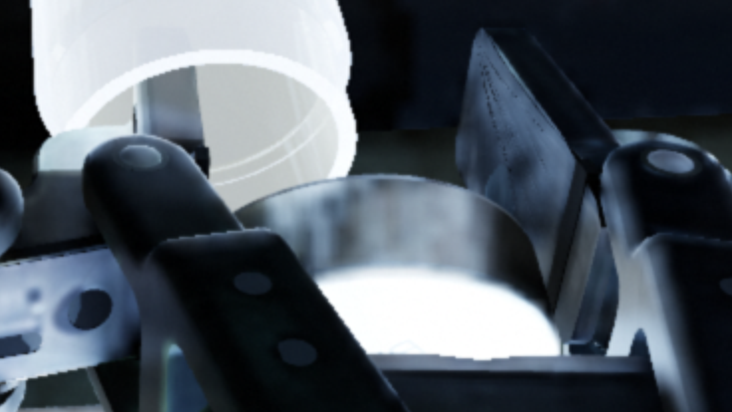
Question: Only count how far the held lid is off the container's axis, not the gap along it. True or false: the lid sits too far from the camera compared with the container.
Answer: True
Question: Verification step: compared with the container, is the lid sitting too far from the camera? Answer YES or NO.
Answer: YES
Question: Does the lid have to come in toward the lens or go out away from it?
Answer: in
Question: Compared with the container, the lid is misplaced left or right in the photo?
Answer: Right
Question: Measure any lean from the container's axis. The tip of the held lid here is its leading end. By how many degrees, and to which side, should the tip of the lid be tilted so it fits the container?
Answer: 4° to the left
